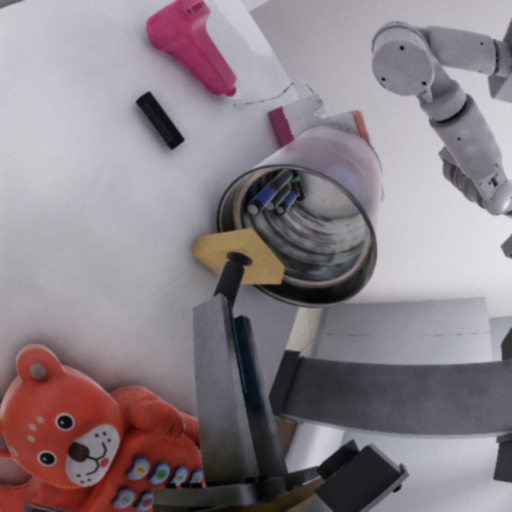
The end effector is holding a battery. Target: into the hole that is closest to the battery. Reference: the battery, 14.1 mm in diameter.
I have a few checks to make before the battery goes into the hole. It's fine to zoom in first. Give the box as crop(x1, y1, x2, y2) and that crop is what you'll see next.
crop(190, 210, 290, 310)
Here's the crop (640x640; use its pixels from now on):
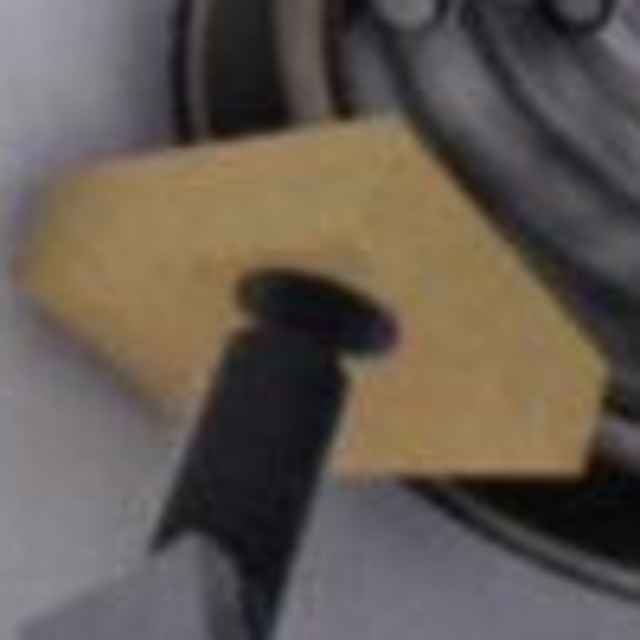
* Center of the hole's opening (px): (316, 315)
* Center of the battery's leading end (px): (287, 355)
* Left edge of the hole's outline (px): (247, 291)
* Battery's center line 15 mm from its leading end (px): (245, 478)
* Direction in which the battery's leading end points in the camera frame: [0.23, -0.77, 0.59]
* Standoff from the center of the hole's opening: 9 mm
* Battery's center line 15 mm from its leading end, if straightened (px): (242, 487)
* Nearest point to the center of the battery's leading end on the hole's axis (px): (291, 388)
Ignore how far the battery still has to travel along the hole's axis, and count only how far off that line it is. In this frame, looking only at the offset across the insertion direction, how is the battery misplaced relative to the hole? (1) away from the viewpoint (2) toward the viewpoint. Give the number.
2
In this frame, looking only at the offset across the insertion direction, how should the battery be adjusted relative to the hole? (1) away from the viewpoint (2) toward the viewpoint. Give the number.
1
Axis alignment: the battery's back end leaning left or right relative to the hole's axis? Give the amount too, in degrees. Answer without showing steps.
0 degrees
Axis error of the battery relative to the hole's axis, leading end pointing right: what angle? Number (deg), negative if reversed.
0
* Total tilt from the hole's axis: 8 degrees
